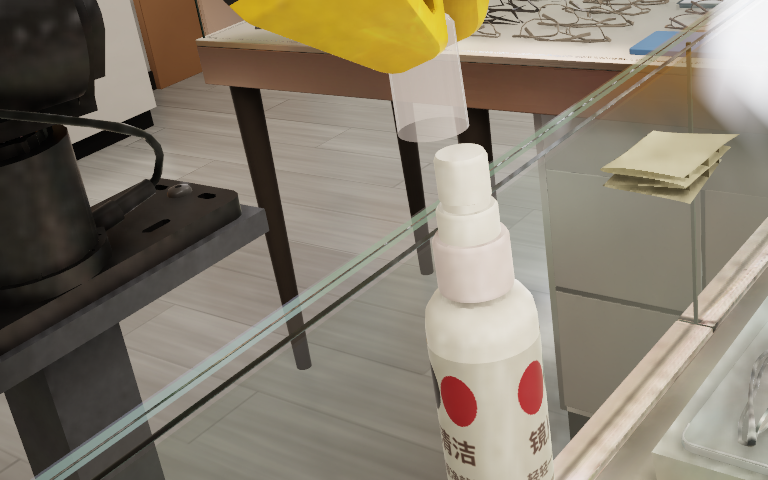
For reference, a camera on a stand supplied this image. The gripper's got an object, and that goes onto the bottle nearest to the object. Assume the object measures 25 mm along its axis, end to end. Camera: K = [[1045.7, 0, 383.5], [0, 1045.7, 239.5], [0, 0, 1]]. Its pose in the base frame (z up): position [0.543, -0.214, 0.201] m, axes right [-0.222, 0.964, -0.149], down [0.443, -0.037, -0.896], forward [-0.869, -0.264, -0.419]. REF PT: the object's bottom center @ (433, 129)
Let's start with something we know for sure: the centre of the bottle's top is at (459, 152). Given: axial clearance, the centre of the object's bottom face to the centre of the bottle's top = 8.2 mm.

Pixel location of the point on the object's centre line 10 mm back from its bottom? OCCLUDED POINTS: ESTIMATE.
(427, 87)

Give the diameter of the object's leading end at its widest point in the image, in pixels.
72 px

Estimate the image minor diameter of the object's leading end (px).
23 px

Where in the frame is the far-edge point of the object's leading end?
(432, 117)

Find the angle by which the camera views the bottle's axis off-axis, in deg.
69 deg

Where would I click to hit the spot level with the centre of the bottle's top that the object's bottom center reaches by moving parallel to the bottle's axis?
(437, 162)

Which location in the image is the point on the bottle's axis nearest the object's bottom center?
(455, 119)

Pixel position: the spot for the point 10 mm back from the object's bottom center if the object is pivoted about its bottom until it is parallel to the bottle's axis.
(427, 87)

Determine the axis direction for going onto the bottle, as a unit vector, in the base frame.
[0.00, 0.00, -1.00]

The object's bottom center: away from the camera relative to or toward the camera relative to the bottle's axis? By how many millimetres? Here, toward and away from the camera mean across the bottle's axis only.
Toward, 5 mm

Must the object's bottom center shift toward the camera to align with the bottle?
No

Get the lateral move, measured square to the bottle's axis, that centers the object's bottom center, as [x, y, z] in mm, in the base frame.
[-5.9, 4.1, 0.0]

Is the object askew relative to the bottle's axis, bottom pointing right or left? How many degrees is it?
Right, 1 deg

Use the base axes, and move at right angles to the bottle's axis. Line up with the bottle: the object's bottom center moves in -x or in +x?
-x

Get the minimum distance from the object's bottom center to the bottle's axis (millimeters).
7 mm
